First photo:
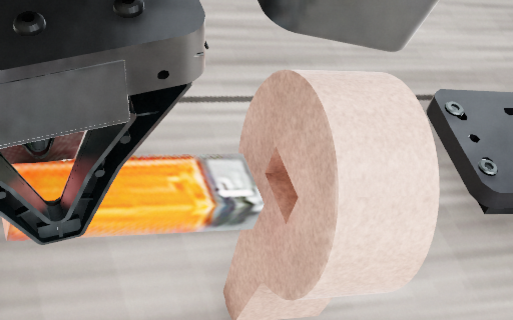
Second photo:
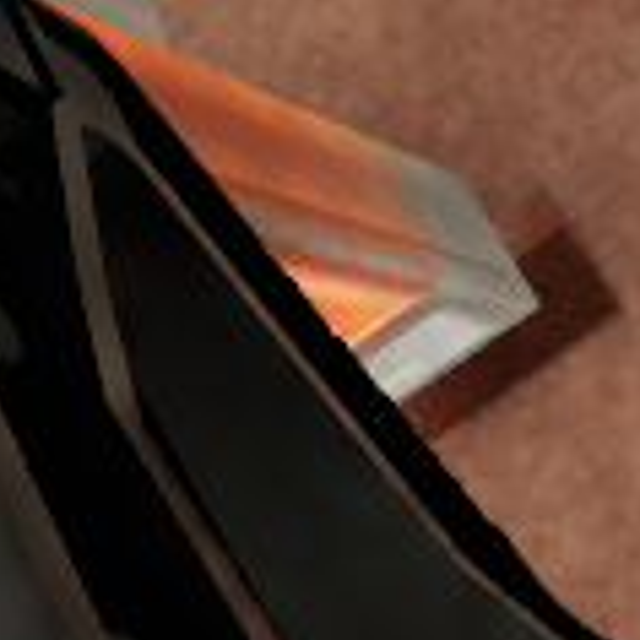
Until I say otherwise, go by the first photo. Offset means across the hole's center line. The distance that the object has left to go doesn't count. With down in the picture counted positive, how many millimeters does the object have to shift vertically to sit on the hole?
-1.6 mm
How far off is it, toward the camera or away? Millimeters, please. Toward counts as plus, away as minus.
+1.4 mm
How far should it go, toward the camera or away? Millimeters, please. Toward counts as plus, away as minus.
-1.4 mm
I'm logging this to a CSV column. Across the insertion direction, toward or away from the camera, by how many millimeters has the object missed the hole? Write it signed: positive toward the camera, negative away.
1.4
